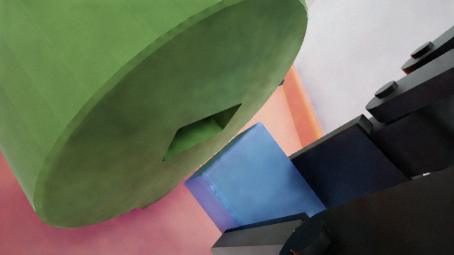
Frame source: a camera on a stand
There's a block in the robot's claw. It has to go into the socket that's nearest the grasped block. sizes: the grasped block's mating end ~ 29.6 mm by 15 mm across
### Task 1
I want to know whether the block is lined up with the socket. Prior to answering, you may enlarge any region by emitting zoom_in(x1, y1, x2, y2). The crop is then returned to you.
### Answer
zoom_in(100, 40, 310, 250)
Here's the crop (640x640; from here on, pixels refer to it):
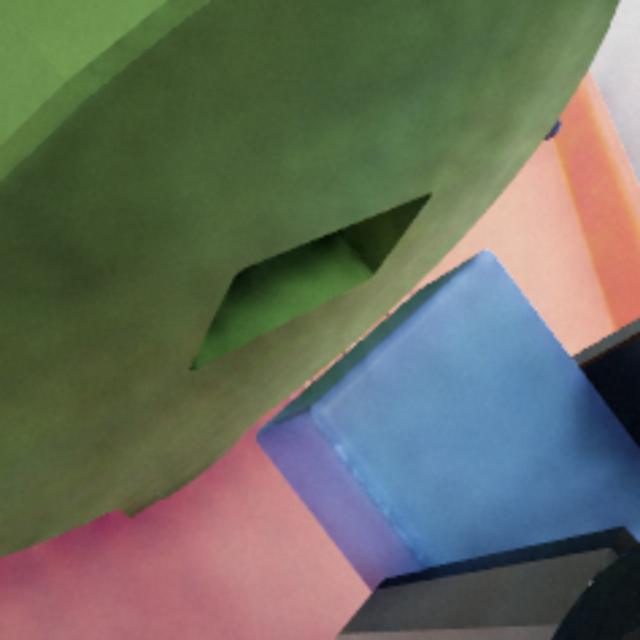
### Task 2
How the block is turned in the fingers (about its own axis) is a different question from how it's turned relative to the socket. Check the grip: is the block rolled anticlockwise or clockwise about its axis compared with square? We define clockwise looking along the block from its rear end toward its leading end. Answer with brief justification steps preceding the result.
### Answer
Across its leading end, its midline runs from (272, 422) to (452, 267)
Square in the fingers, that would run from (270, 423) to (454, 266)
So it's rolled about 2° clockwise
Final answer: Clockwise
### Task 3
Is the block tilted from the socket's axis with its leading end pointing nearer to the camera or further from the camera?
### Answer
Nearer
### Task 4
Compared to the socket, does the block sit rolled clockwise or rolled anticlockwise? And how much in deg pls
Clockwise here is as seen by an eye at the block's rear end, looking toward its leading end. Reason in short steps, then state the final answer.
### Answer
Across its leading end, its midline runs from (272, 422) to (452, 267)
Matched to the socket, that would run from (286, 415) to (437, 276)
So it's rolled about 11° anticlockwise
Final answer: 11° anticlockwise
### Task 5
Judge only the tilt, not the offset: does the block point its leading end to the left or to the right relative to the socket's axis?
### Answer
Right
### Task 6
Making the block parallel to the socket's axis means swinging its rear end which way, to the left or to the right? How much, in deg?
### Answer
4° right
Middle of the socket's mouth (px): (320, 275)
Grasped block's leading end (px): (374, 334)
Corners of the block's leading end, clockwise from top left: (244, 436), (417, 289), (492, 242), (307, 405)
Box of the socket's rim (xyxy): [183, 190, 435, 376]
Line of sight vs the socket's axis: 73°
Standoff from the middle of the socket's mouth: 9.5 mm
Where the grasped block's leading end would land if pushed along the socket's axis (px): (316, 269)
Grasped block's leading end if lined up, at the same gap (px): (376, 338)
